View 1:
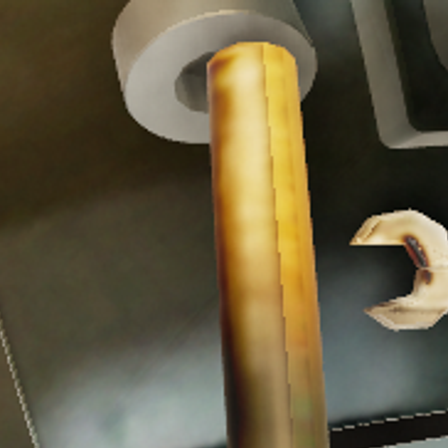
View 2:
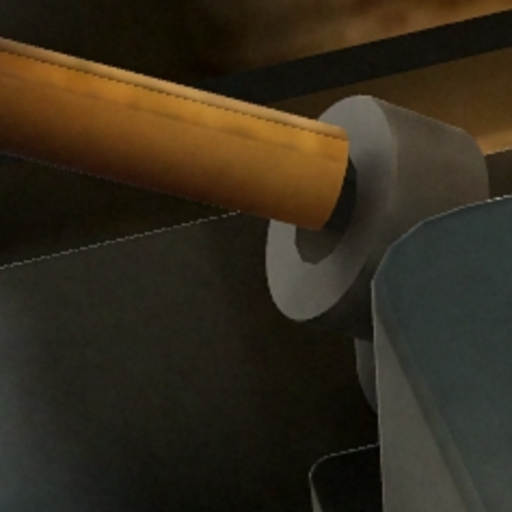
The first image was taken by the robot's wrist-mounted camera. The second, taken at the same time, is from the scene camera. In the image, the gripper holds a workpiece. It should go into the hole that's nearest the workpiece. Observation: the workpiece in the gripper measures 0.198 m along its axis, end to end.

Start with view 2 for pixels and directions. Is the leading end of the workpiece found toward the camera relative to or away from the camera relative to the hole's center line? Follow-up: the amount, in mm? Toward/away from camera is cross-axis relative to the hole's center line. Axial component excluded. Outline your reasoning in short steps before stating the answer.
View 2: leading end at [328, 179], hole at [325, 208]
View 1: leading end at [251, 68], hole at [221, 82]
Let g be the gap along the axis, d the offset away from view 2's camera, and s the offset downward in view 2
s ≈ -3.5 mm
In view 2 it looks 0.7 mm out along the axis: 0.88 g + 0.47 d + 0.01 s = 0.7
In view 1 it looks 4.7 mm across the axis (right is positive): -0.95 d + 0.31 s = 4.7
Solving: g = 4.1 mm, d = -6.1 mm
So: toward, 6.1 mm
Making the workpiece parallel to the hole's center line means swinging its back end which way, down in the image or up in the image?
up
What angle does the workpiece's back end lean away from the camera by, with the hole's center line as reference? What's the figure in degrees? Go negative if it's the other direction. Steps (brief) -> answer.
If it were straight, the workpiece would be seen about 62° from end-on
It's seen about 74° from end-on
Its back end leans 74 - 62 = 12° away from the camera, so its leading end points toward the camera
So: 12
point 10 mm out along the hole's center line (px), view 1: [235, 122]
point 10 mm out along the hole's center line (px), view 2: [258, 187]
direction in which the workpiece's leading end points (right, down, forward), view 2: [0.96, 0.20, 0.19]
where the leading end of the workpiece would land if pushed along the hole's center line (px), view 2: [355, 188]
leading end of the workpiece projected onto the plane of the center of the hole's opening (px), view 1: [245, 52]
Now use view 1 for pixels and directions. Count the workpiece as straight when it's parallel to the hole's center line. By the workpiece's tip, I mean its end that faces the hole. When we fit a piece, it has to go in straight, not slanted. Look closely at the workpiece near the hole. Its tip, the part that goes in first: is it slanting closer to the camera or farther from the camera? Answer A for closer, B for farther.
A
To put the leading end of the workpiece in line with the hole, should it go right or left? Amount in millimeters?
left, 4.8 mm
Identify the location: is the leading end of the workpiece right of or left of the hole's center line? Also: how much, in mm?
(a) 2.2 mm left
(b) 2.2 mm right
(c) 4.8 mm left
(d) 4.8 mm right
d
